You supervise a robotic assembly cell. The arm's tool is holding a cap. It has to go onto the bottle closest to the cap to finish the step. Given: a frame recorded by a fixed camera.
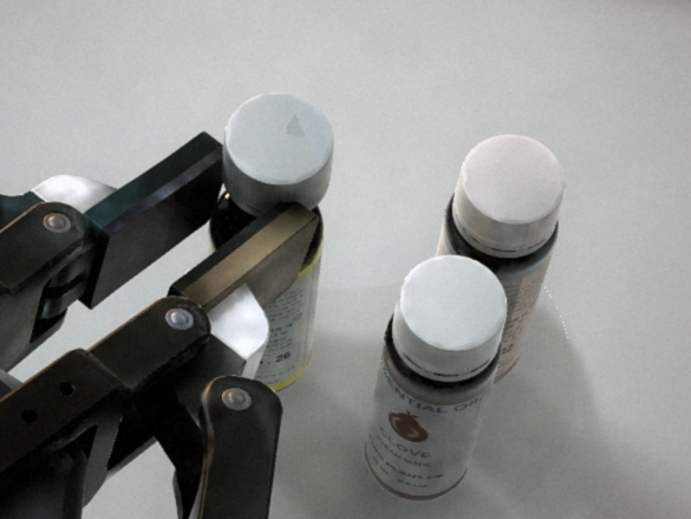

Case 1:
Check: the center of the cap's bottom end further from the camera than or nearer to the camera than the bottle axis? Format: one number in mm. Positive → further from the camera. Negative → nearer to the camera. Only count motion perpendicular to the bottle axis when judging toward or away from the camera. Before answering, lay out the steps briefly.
Leading end at (276, 172), bottle at (267, 203)
Gap along the axis ≈ 9.3 mm
Pushed straight on, it lands at (274, 196)
Its miss has a component of 7.4 px further from the camera
Scale that way ≈ 4.35 px/mm
Offset = 7.4 / 4.35 = 1.7 mm
Answer: +1.7
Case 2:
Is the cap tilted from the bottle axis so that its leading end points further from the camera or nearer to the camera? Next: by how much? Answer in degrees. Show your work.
If it were straight, the cap would be seen about 30° from end-on
It's seen about 30° from end-on
Its top leans 30 - 30 = 0°
Answer: 0°
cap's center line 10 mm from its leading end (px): (278, 147)
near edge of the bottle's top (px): (265, 238)
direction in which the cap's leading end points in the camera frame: [-0.07, 0.44, 0.89]
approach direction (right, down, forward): [-0.06, 0.45, 0.89]
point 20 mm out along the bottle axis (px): (270, 152)
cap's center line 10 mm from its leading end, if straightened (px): (277, 146)
